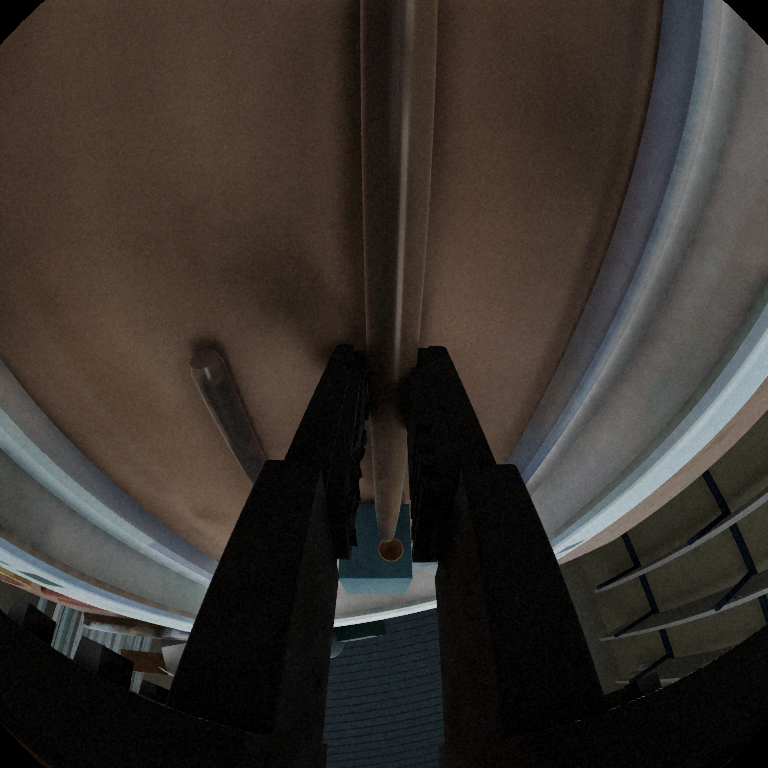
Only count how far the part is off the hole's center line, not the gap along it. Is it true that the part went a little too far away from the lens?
Yes
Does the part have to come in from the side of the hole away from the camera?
Yes
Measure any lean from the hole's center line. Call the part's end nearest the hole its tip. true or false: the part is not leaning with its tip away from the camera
true
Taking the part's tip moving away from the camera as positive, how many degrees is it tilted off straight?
-5°
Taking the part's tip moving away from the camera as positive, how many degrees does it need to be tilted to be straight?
5°
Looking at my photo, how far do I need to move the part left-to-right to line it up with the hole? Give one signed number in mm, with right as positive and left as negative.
+1.9 mm
